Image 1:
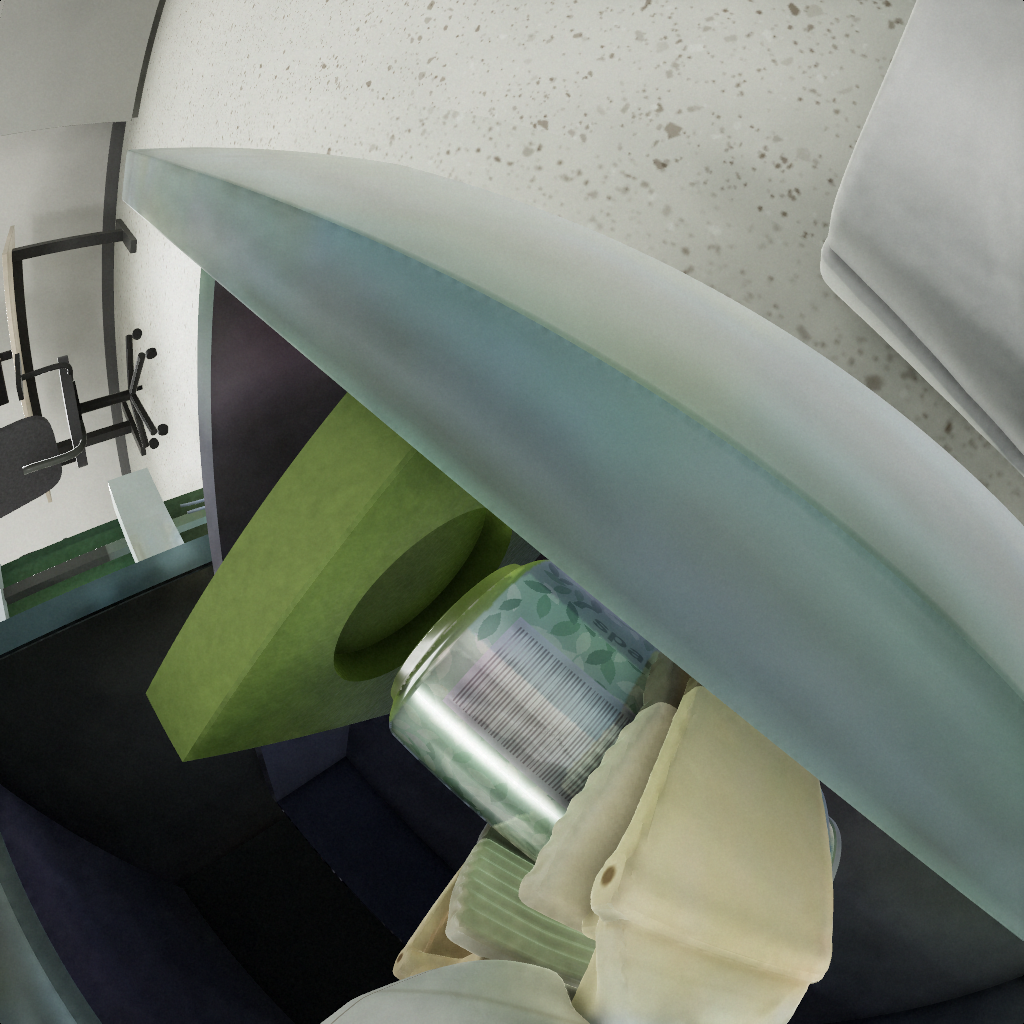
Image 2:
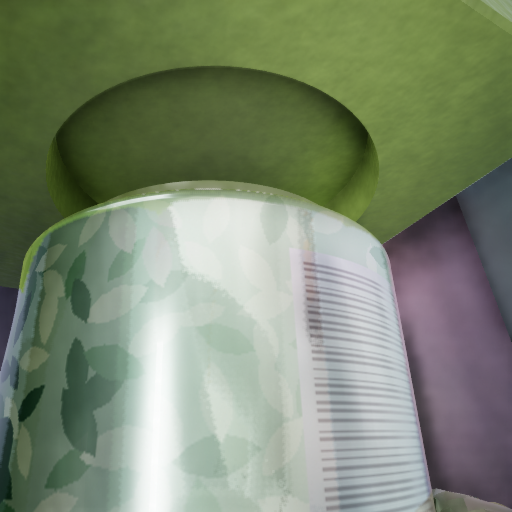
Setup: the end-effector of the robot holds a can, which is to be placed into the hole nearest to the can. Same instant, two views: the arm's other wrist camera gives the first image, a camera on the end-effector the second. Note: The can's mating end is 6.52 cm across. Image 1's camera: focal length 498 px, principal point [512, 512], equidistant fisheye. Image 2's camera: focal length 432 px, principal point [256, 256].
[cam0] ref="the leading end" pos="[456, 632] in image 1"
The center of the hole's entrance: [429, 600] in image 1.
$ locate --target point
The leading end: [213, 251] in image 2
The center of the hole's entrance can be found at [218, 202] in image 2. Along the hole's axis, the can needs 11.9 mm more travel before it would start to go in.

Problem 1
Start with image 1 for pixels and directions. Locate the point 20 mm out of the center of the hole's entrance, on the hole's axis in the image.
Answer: [478, 649]
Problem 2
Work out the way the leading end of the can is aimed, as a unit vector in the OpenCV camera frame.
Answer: [-0.74, -0.61, 0.27]
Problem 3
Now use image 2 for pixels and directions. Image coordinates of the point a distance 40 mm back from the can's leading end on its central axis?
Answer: [213, 476]
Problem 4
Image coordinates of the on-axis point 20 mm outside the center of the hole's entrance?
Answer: [221, 288]
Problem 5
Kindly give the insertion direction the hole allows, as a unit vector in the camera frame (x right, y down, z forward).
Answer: [-0.07, -0.87, 0.48]
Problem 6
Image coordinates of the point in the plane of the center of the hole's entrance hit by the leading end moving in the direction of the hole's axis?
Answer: [212, 202]
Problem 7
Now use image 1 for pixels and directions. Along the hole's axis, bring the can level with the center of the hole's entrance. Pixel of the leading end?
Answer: [427, 603]
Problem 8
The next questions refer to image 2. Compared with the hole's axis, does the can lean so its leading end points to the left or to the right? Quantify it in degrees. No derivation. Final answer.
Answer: right, 1.3°
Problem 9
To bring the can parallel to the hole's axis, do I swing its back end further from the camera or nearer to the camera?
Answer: nearer
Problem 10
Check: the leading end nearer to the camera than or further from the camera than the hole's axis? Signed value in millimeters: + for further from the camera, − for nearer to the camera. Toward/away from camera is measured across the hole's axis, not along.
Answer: -0.1
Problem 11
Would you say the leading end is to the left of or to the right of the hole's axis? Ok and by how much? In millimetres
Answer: left, 1.2 mm
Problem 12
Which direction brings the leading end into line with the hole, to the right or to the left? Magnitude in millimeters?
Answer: right, 1.2 mm
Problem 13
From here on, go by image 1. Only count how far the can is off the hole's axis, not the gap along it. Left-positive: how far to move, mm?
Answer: -1.0 mm
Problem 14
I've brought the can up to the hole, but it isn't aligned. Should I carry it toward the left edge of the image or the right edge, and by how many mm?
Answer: The right edge, 1.0 mm
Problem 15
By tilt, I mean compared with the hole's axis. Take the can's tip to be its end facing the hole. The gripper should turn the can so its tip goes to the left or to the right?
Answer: So the tip goes to the right.
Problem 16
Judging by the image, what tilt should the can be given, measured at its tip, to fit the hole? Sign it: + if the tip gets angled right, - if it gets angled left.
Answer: 1.9°
